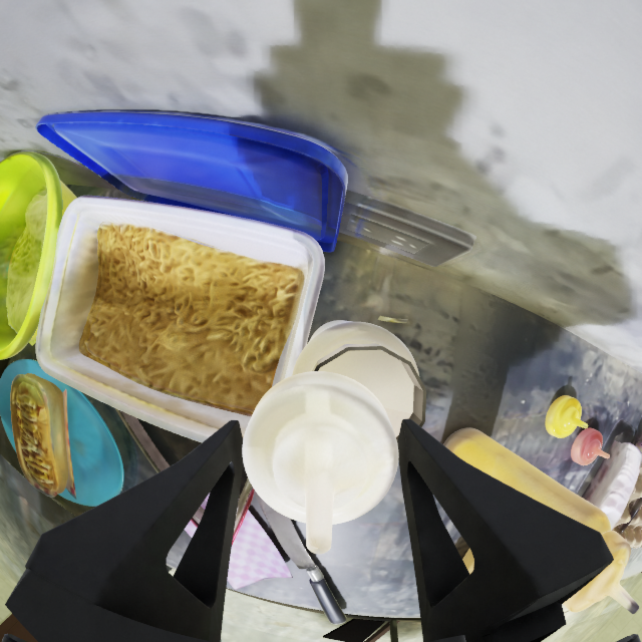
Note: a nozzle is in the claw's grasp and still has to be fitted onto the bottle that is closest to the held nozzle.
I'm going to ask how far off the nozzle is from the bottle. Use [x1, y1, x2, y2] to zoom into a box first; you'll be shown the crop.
[190, 270, 500, 580]
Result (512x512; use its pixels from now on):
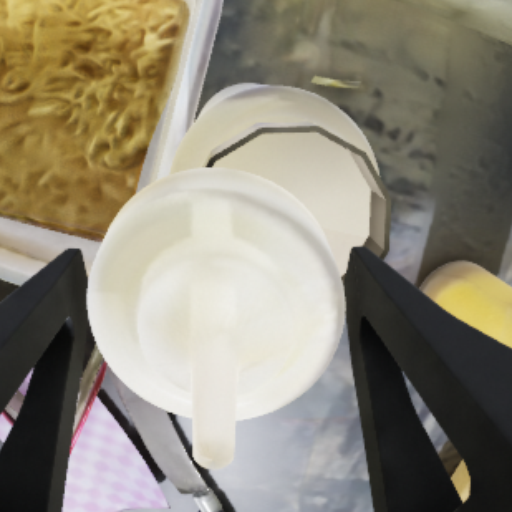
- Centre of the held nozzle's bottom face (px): (216, 285)
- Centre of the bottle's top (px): (289, 231)
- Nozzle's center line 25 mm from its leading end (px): (215, 346)
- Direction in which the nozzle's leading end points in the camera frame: [0.01, -0.10, 0.99]
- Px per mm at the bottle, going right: 4.3
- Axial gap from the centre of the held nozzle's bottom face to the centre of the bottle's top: 4.7 mm
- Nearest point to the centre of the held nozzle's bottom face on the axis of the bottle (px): (292, 236)
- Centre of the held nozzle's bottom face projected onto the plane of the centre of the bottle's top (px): (216, 277)

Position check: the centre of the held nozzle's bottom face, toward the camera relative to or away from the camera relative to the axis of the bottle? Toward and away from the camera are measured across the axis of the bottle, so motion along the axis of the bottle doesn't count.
Away

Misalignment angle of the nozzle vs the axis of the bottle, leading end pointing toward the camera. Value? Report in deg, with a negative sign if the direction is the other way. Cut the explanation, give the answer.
5.4

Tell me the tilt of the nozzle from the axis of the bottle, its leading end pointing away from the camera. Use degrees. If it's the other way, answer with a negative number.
-5.4

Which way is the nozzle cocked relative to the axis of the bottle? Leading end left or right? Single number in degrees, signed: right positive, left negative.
1.3
